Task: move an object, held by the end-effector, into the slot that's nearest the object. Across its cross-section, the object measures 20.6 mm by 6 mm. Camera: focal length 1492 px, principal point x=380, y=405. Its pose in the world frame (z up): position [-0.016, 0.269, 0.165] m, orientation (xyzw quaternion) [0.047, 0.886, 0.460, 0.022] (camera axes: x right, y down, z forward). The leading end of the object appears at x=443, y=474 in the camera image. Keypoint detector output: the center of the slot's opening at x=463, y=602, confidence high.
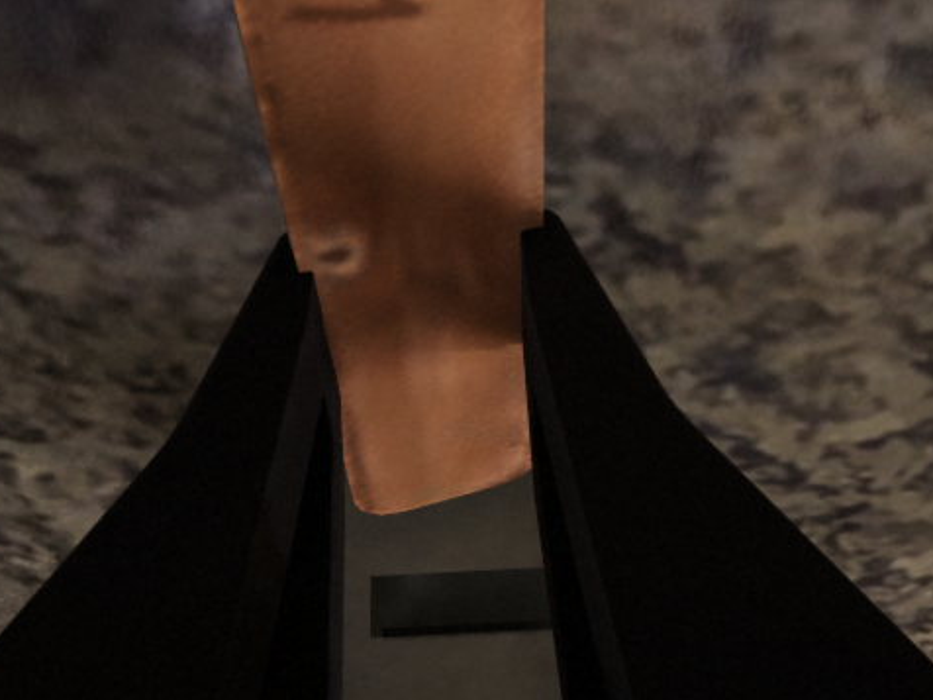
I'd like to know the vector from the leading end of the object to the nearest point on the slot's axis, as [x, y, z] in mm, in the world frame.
[-0.3, 0.0, -0.4]
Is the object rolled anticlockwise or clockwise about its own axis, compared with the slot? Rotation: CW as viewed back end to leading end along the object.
Anticlockwise
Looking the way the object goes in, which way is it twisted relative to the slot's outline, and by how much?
Counterclockwise, 13.9°
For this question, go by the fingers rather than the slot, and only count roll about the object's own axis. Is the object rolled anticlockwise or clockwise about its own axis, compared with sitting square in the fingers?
Anticlockwise
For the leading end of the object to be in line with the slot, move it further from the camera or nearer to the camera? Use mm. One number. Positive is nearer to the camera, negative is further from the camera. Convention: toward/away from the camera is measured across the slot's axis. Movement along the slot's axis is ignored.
-0.4
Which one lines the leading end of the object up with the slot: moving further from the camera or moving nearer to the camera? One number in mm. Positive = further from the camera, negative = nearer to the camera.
0.4
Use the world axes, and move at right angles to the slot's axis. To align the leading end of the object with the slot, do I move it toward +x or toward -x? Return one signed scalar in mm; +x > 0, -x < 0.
-0.3
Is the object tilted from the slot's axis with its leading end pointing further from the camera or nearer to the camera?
Further
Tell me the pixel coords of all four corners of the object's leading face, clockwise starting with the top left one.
x=360, y=472, x=511, y=430, x=528, y=477, x=374, y=519
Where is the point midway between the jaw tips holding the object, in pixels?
x=423, y=265
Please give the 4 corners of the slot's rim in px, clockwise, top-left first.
x=370, y=576, x=554, y=566, x=559, y=629, x=370, y=638
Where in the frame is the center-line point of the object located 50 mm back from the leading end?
x=408, y=184
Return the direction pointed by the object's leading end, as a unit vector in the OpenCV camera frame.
[0.09, 0.50, 0.86]
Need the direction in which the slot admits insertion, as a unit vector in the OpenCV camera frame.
[0.10, 0.57, 0.81]
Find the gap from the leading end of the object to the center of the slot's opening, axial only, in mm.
30.7 mm
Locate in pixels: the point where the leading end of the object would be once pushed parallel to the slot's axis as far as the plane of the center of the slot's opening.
x=460, y=605
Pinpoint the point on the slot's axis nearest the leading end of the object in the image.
x=446, y=471
